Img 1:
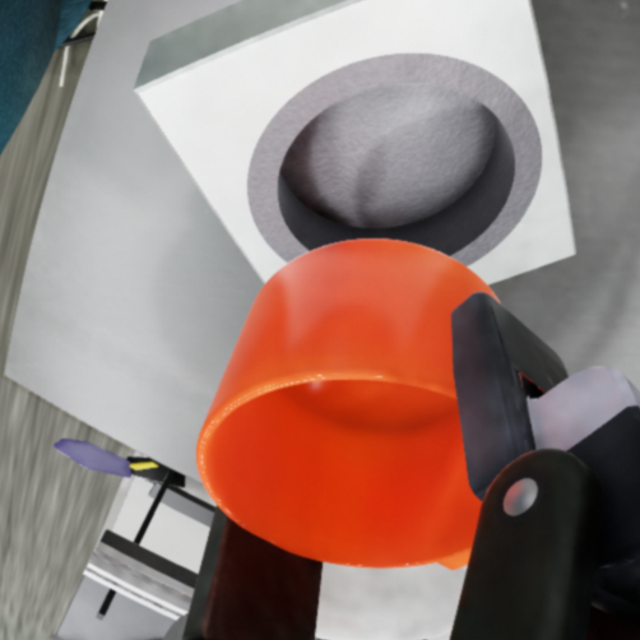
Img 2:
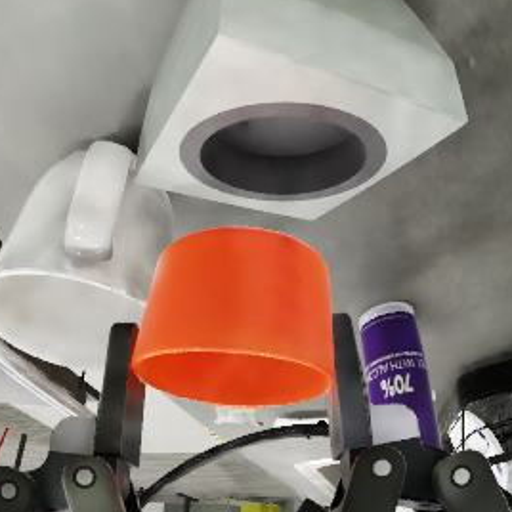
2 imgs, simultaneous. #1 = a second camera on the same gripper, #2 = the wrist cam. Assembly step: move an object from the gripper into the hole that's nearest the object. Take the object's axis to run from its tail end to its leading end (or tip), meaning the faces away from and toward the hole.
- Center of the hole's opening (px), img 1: (399, 188)
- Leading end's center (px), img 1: (378, 341)
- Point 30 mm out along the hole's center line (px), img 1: (423, 283)
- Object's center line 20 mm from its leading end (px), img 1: (372, 418)
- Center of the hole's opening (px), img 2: (283, 161)
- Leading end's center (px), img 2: (243, 270)
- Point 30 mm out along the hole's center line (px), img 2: (281, 247)
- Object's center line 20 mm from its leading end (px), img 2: (237, 332)
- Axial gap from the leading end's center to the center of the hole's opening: 38.4 mm
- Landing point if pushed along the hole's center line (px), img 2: (248, 156)
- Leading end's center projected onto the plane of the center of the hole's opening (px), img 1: (355, 211)

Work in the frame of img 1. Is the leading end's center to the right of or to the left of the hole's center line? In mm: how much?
11.0 mm left

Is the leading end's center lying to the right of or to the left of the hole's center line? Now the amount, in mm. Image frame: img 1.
11.0 mm left

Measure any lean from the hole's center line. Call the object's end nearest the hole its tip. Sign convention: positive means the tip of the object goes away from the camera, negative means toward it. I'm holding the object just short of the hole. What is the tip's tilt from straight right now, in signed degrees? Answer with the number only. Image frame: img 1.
12.6

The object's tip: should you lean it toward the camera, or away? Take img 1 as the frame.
toward

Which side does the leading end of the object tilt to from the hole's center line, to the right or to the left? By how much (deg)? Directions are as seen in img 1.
9.2 deg right

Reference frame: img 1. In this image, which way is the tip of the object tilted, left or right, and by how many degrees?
Right, 9.2 degrees

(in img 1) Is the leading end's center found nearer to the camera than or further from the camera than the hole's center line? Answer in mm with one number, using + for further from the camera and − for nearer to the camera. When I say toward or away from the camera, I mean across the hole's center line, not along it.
4.2

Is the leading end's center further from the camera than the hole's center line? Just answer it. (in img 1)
Yes

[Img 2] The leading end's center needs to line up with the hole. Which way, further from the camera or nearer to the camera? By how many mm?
2.9 mm further

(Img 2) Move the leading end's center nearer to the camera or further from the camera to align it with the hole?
Further
